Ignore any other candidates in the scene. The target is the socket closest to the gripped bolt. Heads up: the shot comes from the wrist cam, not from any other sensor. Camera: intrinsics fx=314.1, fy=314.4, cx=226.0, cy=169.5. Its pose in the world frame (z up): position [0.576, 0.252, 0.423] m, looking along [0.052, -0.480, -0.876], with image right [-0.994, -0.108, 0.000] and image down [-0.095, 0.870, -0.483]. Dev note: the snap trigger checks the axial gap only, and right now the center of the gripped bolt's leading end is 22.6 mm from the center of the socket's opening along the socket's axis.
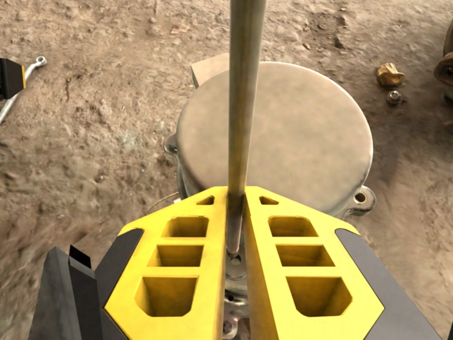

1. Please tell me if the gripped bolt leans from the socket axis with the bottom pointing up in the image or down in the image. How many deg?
down, 3°

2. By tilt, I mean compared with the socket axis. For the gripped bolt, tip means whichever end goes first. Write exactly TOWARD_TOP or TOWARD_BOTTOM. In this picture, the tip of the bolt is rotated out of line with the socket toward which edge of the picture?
TOWARD_BOTTOM

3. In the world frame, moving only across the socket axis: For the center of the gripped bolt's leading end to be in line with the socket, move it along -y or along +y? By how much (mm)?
-y, 2.3 mm

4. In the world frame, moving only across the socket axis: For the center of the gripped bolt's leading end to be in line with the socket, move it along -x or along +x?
-x

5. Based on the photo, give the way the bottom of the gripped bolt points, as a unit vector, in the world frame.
[0.00, 0.05, -1.00]

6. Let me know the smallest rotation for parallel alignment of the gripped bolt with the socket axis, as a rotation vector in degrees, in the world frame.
[-3, 0, 0]

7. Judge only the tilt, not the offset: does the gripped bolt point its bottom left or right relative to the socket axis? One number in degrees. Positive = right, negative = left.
0

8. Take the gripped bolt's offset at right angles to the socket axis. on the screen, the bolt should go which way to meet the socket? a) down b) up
b

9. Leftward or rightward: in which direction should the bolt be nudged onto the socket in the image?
Rightward

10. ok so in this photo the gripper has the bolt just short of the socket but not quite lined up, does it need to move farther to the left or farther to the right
farther to the right

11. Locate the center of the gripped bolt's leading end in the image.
(232,252)

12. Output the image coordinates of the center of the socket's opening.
(235,259)

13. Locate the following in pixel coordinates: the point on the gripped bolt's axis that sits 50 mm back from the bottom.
(235,210)

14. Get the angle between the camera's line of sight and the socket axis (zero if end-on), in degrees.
13°

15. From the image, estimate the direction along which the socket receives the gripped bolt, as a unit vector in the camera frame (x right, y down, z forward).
[0.00, 0.48, 0.88]

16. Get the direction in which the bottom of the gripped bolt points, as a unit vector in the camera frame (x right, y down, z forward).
[0.00, 0.52, 0.85]
